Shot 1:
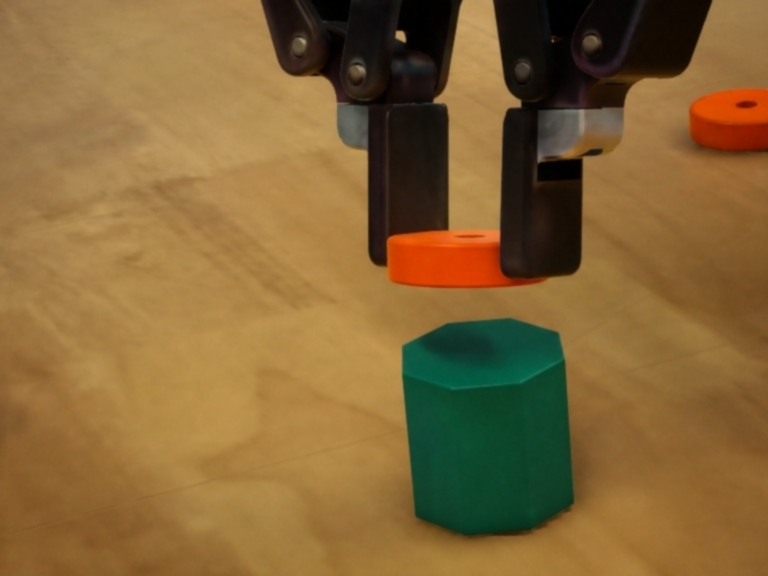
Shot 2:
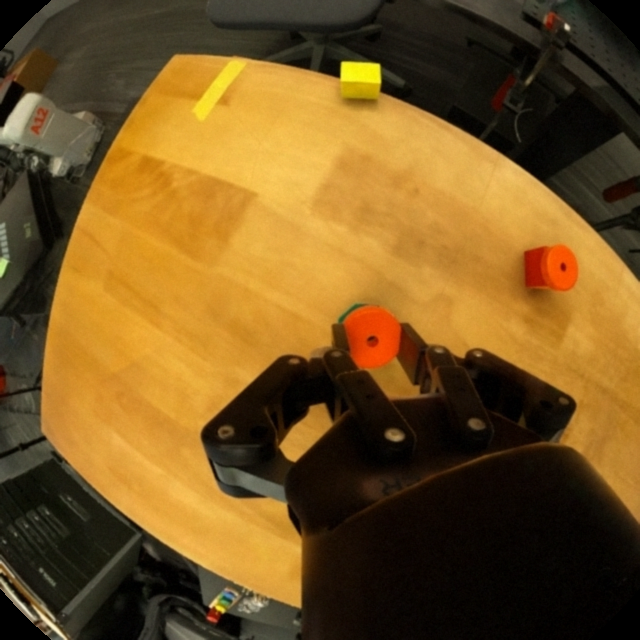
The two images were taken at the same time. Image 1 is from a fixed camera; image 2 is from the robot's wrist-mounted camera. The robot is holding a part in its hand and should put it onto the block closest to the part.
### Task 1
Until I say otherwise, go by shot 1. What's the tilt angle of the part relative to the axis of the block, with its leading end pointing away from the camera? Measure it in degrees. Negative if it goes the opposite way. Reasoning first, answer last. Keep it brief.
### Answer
If it were straight, the part would be seen about 68° from end-on
It's seen about 84° from end-on
Its back end leans 84 - 68 = 16° away from the camera, so its leading end points toward the camera
Answer: -16
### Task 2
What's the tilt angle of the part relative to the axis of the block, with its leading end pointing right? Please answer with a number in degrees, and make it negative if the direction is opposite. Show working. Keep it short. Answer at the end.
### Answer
Leading end at [468, 280]
10 mm back along its center line: [468, 236]
If it were straight, that would be at [465, 239]
The difference has a component of 3.2 px right
At about 4.41 px/mm, that's 3.2 / 4.41 = 0.7 mm
Its back end leans asin(0.7 / 10) = 4° that way, so its leading end points left
Answer: -4
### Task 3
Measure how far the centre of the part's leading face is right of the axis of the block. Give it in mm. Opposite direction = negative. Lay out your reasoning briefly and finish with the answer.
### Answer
Leading end at [468, 280], block at [482, 351]
Gap along the axis ≈ 17.6 mm
Pushed straight on, it lands at [474, 350]
Its miss has a component of 7.8 px left
Scale that way ≈ 4.34 px/mm
Offset = 7.8 / 4.34 = 1.8 mm
Answer: -1.8
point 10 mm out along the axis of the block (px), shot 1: [479, 311]
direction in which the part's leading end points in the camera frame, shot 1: [0.01, 0.99, 0.11]
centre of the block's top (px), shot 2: [364, 332]
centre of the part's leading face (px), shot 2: [369, 334]
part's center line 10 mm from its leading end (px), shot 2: [372, 341]
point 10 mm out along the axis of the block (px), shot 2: [365, 334]
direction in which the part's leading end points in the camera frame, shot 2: [-0.03, -0.33, 0.94]
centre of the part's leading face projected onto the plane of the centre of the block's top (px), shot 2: [367, 331]
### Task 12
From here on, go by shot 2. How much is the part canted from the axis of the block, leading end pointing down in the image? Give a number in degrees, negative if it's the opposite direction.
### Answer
-15
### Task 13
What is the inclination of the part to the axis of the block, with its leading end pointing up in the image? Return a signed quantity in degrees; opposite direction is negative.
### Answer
15
